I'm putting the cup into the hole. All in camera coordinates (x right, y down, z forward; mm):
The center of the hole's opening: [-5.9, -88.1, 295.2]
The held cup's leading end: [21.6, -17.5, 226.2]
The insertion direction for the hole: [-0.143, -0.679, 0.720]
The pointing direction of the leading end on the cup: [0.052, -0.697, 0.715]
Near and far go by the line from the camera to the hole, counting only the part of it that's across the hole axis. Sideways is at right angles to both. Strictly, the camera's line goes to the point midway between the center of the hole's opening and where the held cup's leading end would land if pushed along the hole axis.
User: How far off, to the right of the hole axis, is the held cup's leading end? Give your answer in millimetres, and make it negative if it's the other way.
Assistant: 11

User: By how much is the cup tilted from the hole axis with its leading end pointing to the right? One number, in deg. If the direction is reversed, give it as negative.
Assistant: 11.1

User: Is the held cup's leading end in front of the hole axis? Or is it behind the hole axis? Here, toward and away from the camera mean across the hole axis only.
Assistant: behind
